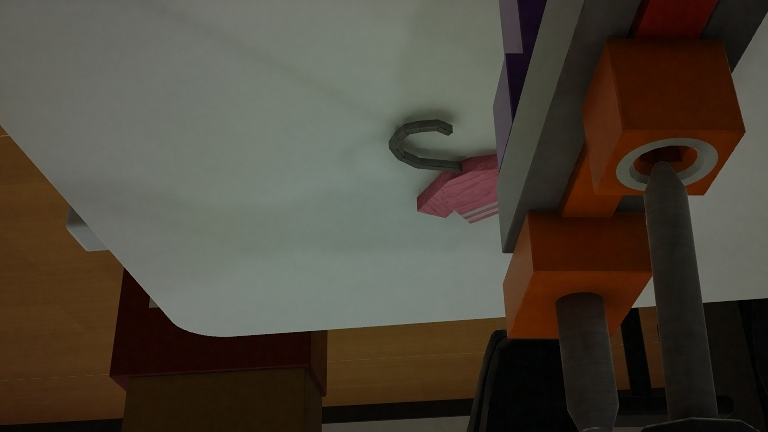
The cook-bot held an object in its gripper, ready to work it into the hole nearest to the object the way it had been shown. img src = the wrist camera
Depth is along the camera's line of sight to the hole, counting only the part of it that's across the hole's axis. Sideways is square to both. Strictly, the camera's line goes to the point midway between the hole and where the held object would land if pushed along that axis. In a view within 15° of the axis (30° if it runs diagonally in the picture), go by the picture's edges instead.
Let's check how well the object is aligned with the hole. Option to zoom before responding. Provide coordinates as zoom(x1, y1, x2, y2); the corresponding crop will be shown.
zoom(448, 60, 768, 380)
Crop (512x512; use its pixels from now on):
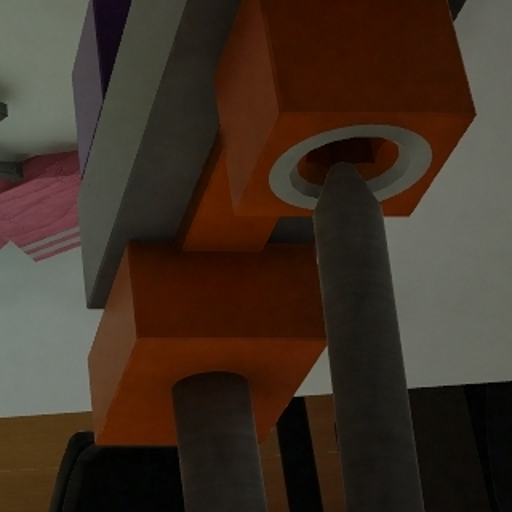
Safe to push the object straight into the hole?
Not yet. Swing the object's back end 3° right, pivoting on its leading end. Move the object 1 mm right and 5 mm away from the camera. Then guide it straight in.
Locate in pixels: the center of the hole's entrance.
x=349, y=169
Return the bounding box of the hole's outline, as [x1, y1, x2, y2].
[294, 139, 405, 196]
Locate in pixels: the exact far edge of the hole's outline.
x=354, y=195
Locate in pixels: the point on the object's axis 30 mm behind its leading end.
x=380, y=478
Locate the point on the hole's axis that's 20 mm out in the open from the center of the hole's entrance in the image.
x=387, y=360
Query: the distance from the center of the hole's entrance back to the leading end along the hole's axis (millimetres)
3 mm
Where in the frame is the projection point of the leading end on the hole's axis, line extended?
x=354, y=193
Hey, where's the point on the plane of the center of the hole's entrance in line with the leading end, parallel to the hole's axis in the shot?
x=336, y=141
